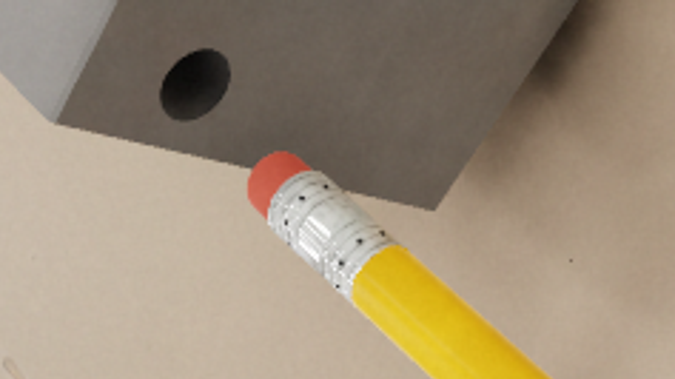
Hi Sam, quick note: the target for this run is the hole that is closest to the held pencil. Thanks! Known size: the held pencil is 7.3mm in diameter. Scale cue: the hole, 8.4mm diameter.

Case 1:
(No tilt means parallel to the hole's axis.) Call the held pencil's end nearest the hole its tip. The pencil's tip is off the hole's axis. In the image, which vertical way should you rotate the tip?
Up
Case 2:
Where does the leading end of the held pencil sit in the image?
[271, 178]
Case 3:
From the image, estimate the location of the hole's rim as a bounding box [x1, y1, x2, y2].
[160, 48, 230, 121]
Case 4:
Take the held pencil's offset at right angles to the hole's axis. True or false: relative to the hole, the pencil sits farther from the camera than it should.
False
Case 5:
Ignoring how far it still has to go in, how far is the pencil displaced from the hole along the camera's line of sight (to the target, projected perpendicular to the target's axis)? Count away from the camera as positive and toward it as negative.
-3.7 mm
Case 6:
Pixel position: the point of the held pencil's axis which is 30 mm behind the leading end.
[477, 366]
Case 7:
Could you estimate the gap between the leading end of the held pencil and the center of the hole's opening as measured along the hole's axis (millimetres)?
16.0 mm
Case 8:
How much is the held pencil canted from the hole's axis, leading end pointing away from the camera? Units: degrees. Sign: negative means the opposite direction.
+7
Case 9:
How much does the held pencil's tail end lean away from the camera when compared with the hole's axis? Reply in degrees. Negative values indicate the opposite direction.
-7
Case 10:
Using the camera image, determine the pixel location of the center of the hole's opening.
[196, 85]
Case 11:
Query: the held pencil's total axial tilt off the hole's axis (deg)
7°
